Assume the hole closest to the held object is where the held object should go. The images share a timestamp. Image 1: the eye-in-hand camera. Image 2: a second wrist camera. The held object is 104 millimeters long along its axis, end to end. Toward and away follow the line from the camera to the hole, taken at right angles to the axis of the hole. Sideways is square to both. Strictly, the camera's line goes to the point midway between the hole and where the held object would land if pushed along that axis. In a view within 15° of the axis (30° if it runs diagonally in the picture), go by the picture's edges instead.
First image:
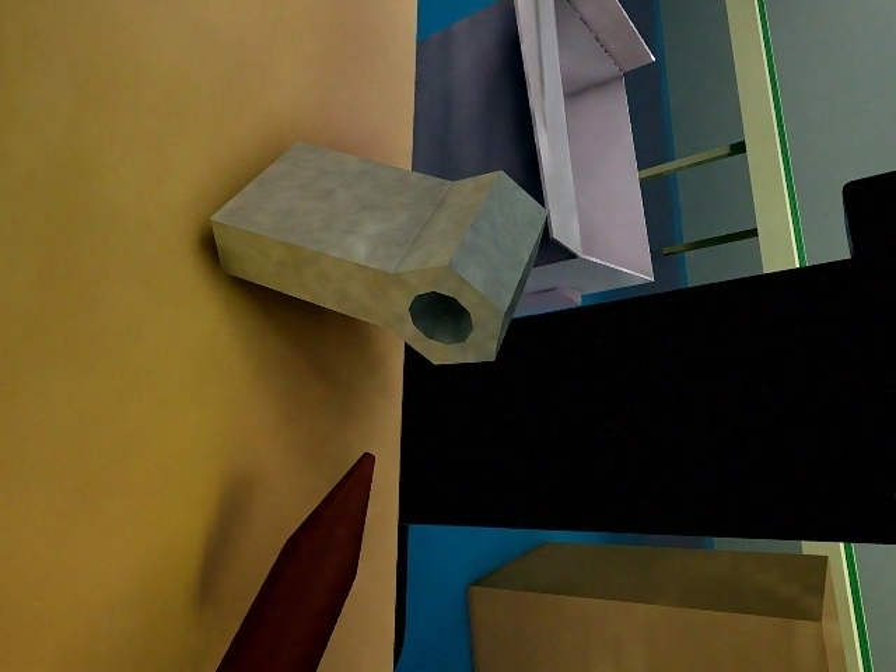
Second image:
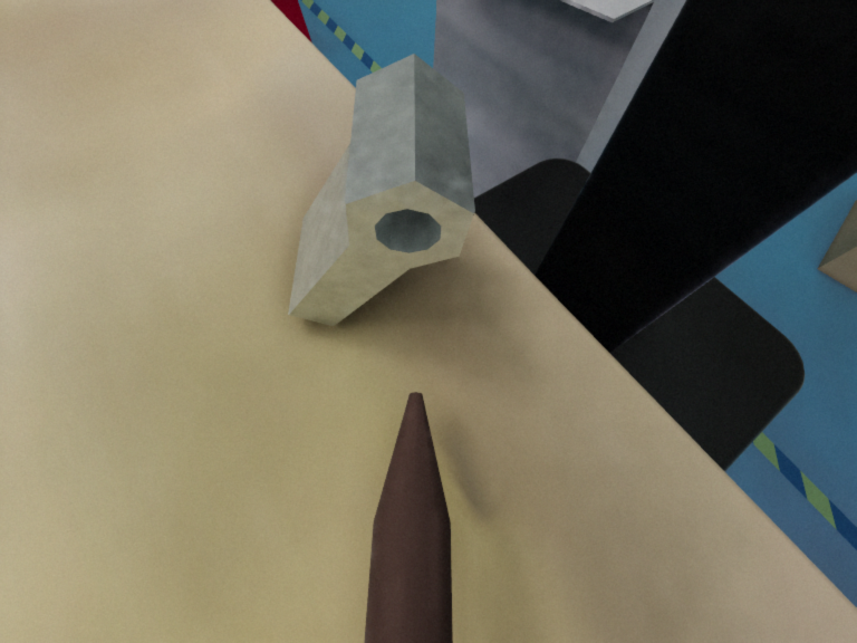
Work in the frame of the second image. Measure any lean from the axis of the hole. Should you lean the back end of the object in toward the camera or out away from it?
away
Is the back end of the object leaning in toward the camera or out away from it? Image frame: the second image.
toward
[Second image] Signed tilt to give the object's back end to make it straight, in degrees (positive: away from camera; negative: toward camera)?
+5.4°
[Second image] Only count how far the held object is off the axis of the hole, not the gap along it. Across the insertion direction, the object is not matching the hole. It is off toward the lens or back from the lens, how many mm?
Back from the lens, 1 mm.
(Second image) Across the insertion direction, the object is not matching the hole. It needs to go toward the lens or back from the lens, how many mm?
Toward the lens, 1 mm.
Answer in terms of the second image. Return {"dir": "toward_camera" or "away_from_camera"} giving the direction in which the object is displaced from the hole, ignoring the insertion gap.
{"dir": "away_from_camera"}
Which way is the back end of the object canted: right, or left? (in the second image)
It's canted left.
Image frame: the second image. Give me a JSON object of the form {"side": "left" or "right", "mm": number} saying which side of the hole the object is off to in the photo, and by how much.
{"side": "right", "mm": 1}
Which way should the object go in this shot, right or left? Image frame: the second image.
It should go left.
